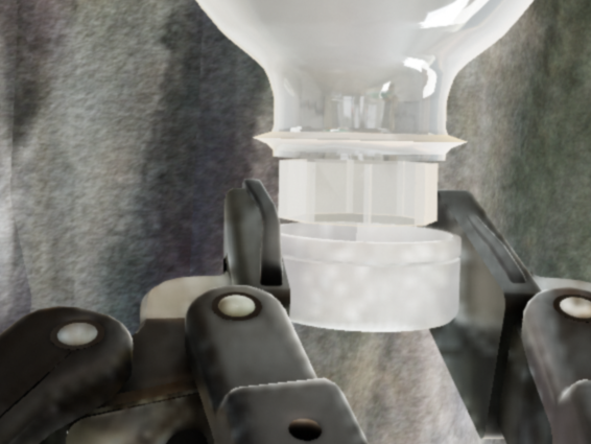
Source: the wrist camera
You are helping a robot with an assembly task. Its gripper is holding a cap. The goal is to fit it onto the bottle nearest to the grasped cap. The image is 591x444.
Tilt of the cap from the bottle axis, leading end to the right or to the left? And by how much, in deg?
0°
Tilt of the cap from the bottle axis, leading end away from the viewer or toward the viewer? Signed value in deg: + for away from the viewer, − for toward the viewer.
-1
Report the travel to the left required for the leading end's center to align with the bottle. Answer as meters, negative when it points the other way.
0.001
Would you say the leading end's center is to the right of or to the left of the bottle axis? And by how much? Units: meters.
Right, 0.001 m
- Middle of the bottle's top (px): [358, 219]
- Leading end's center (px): [362, 231]
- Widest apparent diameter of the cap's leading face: 196 px
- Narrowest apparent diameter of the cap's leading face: 21 px
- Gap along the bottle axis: 0.002 m
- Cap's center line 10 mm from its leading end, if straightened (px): [361, 299]
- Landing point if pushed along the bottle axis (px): [362, 219]
